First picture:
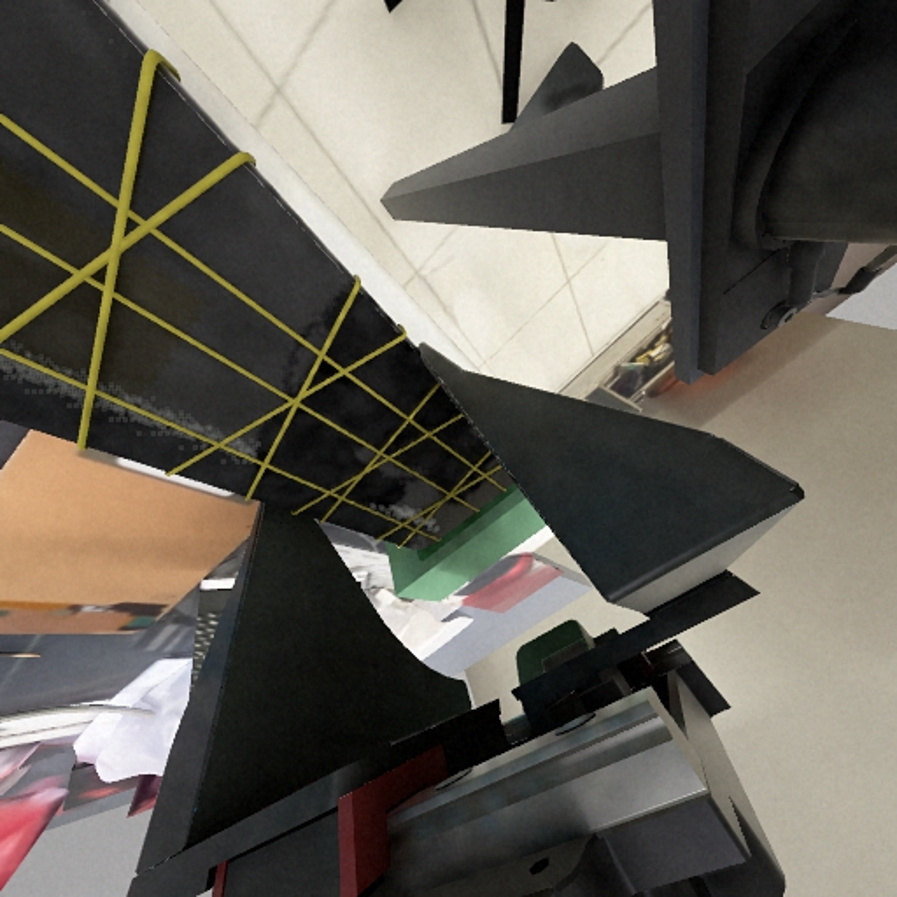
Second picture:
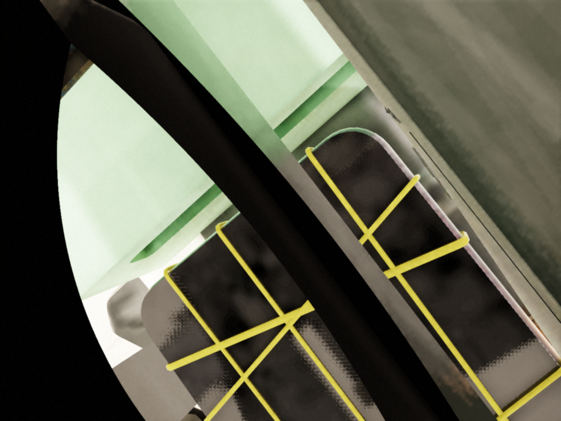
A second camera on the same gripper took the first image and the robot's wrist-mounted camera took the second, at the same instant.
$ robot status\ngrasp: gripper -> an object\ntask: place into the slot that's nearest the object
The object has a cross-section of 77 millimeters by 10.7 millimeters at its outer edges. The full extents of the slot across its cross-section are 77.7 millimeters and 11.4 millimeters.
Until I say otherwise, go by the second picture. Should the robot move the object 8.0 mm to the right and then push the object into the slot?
Yes. It's already straight, so go ahead.
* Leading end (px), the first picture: (470, 509)
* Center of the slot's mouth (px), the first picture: (465, 517)
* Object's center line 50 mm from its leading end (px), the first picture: (410, 473)
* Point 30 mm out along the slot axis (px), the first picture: (434, 500)
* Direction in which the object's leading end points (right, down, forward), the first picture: [0.57, 0.46, 0.68]
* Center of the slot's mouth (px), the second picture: (241, 167)
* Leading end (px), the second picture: (233, 212)
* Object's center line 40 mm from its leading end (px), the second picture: (337, 350)
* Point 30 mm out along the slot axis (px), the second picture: (318, 266)
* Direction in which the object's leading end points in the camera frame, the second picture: [-0.60, -0.79, 0.11]
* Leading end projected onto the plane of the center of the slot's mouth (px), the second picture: (214, 187)
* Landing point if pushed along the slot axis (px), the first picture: (477, 513)
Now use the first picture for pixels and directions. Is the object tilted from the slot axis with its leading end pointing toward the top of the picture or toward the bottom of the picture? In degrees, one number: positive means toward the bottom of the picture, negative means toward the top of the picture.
0
